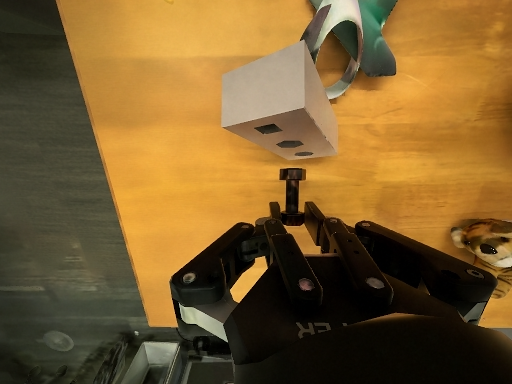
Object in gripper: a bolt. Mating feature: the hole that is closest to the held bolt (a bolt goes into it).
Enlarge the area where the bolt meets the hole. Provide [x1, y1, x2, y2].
[210, 110, 350, 250]
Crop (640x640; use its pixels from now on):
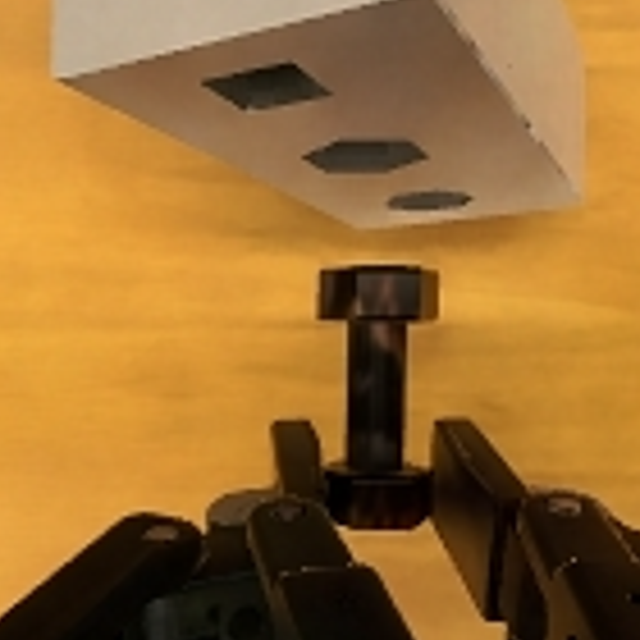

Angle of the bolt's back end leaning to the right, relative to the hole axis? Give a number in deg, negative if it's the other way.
-1.4

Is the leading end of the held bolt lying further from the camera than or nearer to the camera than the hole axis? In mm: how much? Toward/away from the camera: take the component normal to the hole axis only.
Can't tell exactly from this view: somewhere between 4.0 mm further and 17.0 mm further. I'd look again from closer, or from another side.

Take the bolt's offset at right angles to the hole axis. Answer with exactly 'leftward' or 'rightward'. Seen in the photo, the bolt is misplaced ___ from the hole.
rightward

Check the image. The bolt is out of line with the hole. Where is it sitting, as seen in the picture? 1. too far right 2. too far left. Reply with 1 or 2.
1

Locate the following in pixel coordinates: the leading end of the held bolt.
(379, 266)

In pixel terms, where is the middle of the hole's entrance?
(365, 157)

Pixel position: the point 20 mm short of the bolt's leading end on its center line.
(376, 372)

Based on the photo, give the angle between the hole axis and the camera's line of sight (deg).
73.9 degrees

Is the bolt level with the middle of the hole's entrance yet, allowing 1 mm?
No

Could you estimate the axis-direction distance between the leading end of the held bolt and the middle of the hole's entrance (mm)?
18.7 mm

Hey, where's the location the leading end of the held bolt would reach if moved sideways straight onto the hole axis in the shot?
(365, 259)

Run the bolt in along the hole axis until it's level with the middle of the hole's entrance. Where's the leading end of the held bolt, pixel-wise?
(379, 167)
